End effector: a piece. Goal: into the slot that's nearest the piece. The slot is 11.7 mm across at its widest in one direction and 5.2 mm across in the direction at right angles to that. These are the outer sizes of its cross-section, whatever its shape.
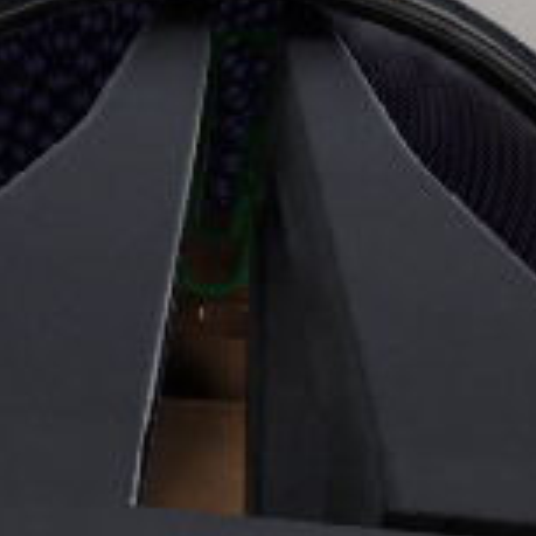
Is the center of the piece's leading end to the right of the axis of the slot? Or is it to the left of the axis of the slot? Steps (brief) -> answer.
Leading end at (205, 295), slot at (262, 323)
Gap along the axis ≈ 2.4 mm
Pushed straight in, it lands at (202, 317)
Its miss has a component of 60.3 px to the left
Scale that way ≈ 11.14 px/mm
Offset = 60.3 / 11.14 = 5.4 mm
So: left
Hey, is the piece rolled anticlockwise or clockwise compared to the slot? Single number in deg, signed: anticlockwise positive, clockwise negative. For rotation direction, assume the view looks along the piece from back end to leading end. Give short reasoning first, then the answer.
Across its leading end, its midline runs from (172, 290) to (237, 300)
Matched to the slot, that would run from (172, 292) to (237, 298)
So it's rolled about 7° clockwise
So: -7
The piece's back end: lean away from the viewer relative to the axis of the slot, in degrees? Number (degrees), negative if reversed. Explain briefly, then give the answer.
Leading end at (205, 295)
20 mm back along its center line: (230, 100)
If it were straight, that would be at (225, 99)
The difference has a component of 1.1 px toward the viewer
At about 5.61 px/mm, that's 1.1 / 5.61 = 0.2 mm
Its back end leans asin(0.2 / 20) = 1° that way, so its leading end points away from the viewer
So: -1
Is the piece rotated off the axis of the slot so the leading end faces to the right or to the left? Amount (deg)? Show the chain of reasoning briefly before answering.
Leading end at (205, 295)
20 mm back along its center line: (230, 100)
If it were straight, that would be at (225, 99)
The difference has a component of 5.2 px to the right
At about 11.66 px/mm, that's 5.2 / 11.66 = 0.4 mm
Its back end leans asin(0.4 / 20) = 1° that way, so its leading end points to the left
So: 1° left
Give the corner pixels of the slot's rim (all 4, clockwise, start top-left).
(197, 302), (326, 311), (329, 345), (197, 336)
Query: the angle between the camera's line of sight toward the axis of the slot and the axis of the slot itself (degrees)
56
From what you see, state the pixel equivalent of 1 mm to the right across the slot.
11.1
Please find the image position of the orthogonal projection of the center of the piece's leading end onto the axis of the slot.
(265, 301)
